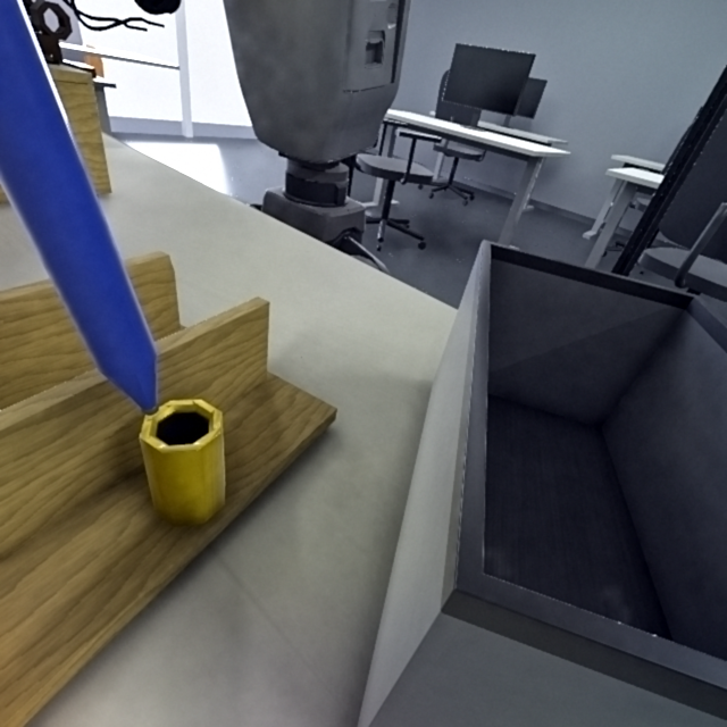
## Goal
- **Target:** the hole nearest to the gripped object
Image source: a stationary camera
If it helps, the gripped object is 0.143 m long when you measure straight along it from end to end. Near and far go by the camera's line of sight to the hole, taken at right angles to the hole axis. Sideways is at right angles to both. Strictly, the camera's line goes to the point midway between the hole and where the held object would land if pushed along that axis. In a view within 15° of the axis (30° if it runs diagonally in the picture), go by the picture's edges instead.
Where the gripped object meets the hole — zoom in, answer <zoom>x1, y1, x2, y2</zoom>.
<zoom>30, 280, 270, 520</zoom>
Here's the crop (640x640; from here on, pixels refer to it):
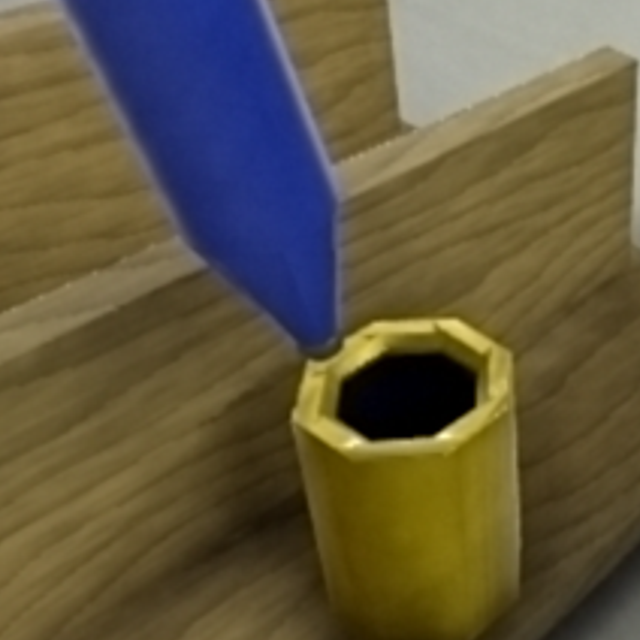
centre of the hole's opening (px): (407, 384)
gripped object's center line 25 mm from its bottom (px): (211, 99)
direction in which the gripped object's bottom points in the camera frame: [-0.01, 0.78, 0.63]
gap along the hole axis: 4.1 mm
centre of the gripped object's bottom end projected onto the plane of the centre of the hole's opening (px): (333, 390)
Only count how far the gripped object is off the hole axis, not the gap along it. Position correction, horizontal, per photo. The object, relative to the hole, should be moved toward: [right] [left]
Right
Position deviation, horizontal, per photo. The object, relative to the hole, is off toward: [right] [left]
Left
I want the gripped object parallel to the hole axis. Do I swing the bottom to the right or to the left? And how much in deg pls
left, 10°
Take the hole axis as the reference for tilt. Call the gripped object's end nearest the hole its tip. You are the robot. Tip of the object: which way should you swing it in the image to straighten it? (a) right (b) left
b
